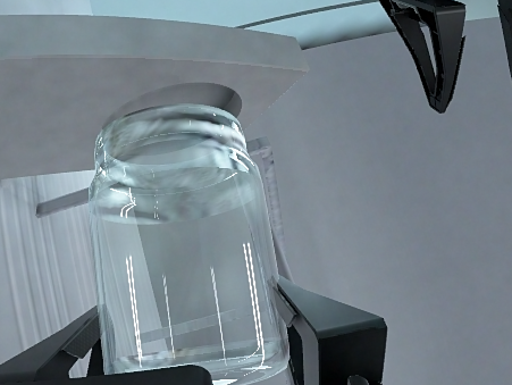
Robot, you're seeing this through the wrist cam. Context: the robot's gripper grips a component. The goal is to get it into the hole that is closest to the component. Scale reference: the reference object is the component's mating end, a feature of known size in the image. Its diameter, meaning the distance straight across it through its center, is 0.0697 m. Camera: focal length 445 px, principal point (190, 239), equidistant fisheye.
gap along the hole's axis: 11.5 mm
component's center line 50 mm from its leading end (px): (181, 243)
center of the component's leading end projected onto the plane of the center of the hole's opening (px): (162, 118)
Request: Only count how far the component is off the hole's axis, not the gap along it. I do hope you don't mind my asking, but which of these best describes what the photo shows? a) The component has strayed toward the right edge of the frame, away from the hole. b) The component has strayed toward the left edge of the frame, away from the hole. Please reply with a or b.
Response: b
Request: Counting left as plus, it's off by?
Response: 3.7 mm
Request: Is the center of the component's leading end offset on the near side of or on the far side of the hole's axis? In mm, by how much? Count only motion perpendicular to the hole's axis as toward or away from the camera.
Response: near side, 7.9 mm
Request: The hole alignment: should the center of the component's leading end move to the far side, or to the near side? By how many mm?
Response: far side, 7.9 mm
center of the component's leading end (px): (168, 139)
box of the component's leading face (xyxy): [95, 102, 240, 167]
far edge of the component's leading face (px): (176, 165)
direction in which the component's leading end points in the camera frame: [-0.13, -0.97, 0.21]
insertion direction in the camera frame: [-0.25, -0.95, 0.19]
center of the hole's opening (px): (172, 123)
